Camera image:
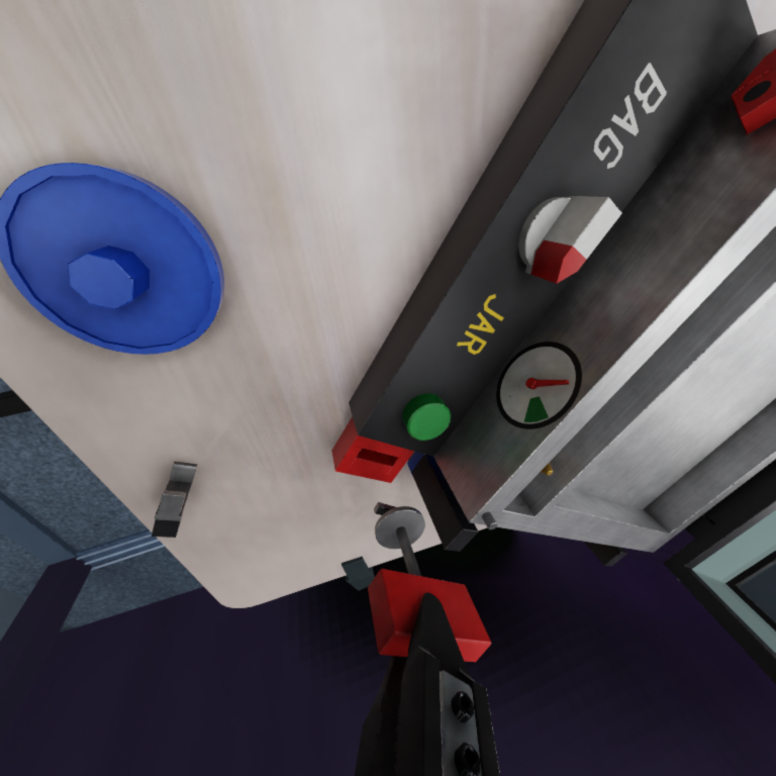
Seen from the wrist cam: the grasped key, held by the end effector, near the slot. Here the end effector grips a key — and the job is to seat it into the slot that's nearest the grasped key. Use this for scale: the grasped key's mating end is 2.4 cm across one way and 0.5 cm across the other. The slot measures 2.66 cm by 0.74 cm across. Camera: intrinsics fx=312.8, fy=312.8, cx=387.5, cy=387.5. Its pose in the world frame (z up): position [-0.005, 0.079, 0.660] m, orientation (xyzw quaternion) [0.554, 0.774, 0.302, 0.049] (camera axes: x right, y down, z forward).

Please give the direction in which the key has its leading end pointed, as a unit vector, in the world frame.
[0.13, 0.10, -0.99]
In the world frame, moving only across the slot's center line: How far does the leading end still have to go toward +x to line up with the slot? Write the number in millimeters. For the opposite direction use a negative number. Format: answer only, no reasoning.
-5
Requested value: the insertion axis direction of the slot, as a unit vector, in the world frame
[0.00, 0.00, -1.00]
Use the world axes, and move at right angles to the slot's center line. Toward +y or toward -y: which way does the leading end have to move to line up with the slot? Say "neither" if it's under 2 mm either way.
-y
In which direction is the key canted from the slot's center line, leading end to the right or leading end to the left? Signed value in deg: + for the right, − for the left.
0.3
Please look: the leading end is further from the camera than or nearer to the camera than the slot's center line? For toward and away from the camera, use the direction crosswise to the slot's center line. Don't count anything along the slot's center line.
further
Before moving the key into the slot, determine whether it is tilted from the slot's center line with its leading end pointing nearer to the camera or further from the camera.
further
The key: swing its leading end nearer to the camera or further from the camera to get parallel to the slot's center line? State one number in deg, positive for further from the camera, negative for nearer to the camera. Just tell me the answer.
-9.5
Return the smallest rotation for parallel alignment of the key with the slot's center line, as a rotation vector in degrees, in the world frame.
[-6, 8, 0]
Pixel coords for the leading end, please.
x=393, y=508
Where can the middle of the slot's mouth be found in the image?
x=378, y=457
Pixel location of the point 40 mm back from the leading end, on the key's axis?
x=415, y=576
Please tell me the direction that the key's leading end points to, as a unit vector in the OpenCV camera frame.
[-0.22, -0.38, 0.90]
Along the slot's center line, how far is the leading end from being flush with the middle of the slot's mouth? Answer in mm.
34 mm
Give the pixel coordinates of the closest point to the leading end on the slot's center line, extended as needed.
x=392, y=501
